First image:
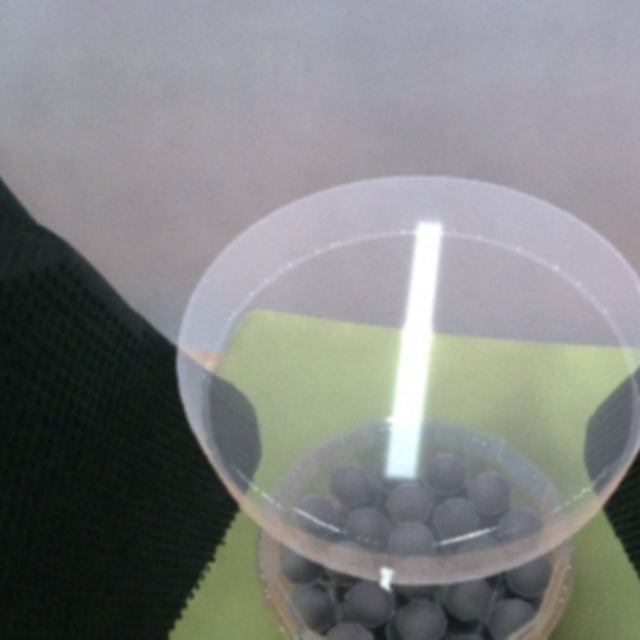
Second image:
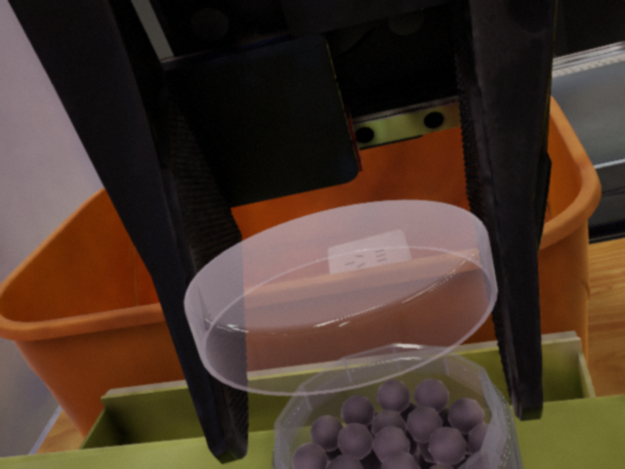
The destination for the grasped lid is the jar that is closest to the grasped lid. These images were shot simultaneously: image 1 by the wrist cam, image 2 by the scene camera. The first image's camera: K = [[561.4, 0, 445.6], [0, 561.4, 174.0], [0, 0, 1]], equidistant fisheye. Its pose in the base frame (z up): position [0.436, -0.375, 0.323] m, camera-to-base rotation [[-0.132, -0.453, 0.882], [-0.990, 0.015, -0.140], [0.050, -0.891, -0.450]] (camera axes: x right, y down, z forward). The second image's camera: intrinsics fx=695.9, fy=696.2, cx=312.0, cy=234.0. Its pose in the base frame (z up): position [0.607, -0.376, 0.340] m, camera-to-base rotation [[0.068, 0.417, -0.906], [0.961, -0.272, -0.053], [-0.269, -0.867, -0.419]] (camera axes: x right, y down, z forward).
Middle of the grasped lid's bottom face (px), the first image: (420, 368)
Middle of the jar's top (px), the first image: (415, 530)
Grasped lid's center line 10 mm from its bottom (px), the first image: (420, 319)
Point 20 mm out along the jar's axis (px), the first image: (417, 469)
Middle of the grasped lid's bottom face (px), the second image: (344, 308)
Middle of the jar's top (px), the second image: (382, 414)
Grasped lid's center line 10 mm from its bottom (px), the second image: (333, 262)
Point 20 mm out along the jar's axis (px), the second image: (361, 344)
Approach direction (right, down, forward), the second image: [0.27, 0.87, 0.42]
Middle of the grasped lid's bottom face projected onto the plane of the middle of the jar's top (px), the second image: (383, 436)
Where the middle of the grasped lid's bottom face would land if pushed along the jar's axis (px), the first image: (417, 496)

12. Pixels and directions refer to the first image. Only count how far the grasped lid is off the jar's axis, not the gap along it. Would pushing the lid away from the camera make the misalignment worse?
Yes

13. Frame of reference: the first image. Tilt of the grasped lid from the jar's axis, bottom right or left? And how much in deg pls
1° right

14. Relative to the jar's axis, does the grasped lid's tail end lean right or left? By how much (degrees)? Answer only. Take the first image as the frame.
1° left

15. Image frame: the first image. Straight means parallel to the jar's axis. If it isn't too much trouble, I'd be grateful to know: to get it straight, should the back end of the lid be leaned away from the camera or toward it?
Away
